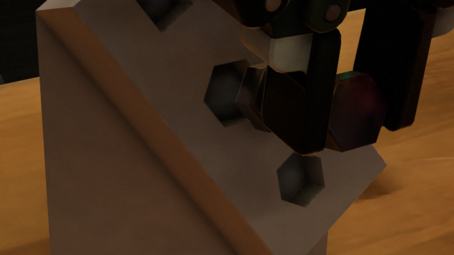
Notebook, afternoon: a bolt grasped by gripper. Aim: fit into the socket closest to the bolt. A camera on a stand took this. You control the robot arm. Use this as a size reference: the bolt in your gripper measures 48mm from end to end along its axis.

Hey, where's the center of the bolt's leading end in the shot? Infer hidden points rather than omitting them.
[264, 93]

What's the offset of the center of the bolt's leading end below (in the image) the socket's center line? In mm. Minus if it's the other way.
0

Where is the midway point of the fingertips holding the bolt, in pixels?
[336, 123]

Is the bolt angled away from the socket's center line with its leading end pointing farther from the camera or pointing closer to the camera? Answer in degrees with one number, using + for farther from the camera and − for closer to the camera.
-2.1

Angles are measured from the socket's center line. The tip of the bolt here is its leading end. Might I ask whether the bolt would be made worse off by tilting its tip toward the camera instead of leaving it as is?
Yes

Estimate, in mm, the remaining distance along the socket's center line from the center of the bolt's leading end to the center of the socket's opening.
18 mm

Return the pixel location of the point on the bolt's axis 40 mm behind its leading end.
[339, 109]

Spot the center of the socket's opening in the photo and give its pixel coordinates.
[235, 93]

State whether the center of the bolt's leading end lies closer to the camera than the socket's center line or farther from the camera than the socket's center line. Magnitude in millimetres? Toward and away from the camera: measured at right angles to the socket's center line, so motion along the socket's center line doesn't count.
farther, 1 mm

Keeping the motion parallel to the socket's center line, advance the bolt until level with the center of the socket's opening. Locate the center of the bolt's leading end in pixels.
[236, 91]

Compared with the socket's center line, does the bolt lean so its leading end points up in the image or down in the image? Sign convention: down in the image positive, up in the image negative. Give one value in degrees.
-4.2

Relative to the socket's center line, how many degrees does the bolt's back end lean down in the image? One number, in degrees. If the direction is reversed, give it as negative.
4.2
